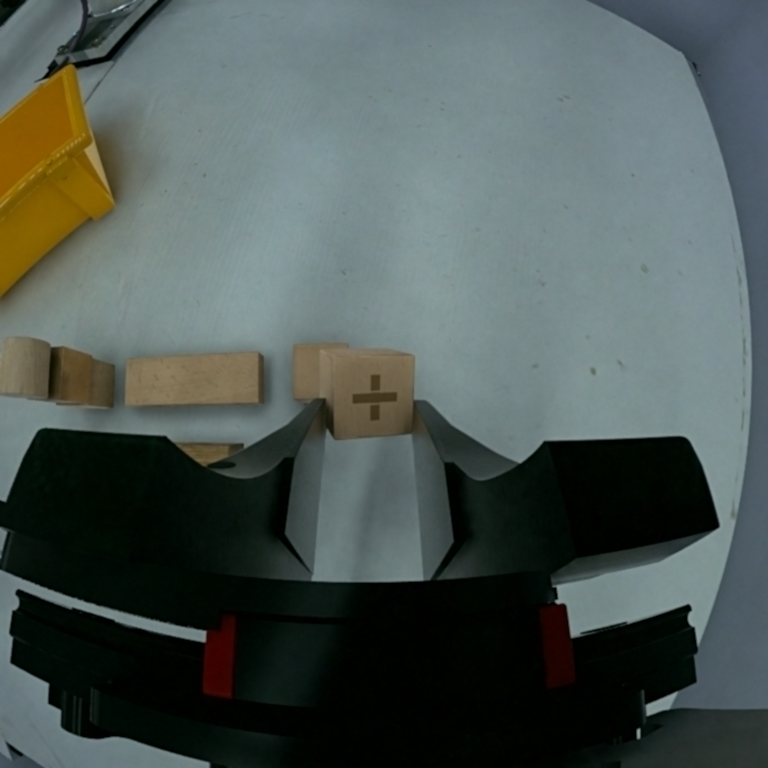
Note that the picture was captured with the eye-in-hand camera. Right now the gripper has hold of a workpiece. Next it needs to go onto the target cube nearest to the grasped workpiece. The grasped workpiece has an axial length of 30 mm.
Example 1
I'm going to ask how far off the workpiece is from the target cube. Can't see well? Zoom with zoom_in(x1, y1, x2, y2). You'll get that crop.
zoom_in(260, 270, 480, 490)
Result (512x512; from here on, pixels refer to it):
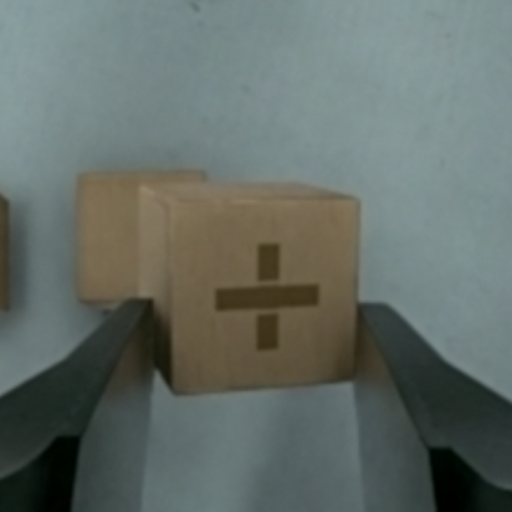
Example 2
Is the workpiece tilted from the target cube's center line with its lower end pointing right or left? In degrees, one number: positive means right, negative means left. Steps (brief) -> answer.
Lower end at (219, 263)
30 mm back along its center line: (268, 297)
If it were straight, that would be at (221, 241)
The difference has a component of 47.4 px right
At about 6.67 px/mm, that's 47.4 / 6.67 = 7.1 mm
Its tail end leans asin(7.1 / 30) = 14° that way, so its lower end points left
=> -14
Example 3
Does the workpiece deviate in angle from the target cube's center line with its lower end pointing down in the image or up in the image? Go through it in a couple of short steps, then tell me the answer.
Lower end at (219, 263)
30 mm back along its center line: (268, 297)
If it were straight, that would be at (221, 241)
The difference has a component of 53.9 px down in the image
At about 6.64 px/mm, that's 53.9 / 6.64 = 8.1 mm
Its tail end leans asin(8.1 / 30) = 16° that way, so its lower end points up in the image
=> Up
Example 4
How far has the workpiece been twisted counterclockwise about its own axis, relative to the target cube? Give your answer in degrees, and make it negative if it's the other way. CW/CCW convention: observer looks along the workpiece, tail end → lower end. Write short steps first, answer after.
Across its lower end, its midline runs from (219, 342) to (220, 181)
Matched to the target cube, that would run from (218, 342) to (221, 181)
So it's rolled about 1° counterclockwise
=> 1
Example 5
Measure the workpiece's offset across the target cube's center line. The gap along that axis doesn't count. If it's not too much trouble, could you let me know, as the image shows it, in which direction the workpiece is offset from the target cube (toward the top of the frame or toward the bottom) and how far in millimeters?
Toward the bottom of the frame, 10.9 mm
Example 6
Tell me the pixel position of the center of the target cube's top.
(140, 235)
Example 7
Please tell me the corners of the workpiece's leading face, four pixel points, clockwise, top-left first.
(137, 183), (299, 180), (295, 337), (139, 347)
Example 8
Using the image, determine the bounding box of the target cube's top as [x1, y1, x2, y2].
[75, 168, 208, 302]
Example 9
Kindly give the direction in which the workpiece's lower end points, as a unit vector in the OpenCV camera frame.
[-0.32, -0.17, 0.93]
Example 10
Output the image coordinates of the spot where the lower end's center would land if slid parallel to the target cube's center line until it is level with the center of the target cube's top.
(217, 283)
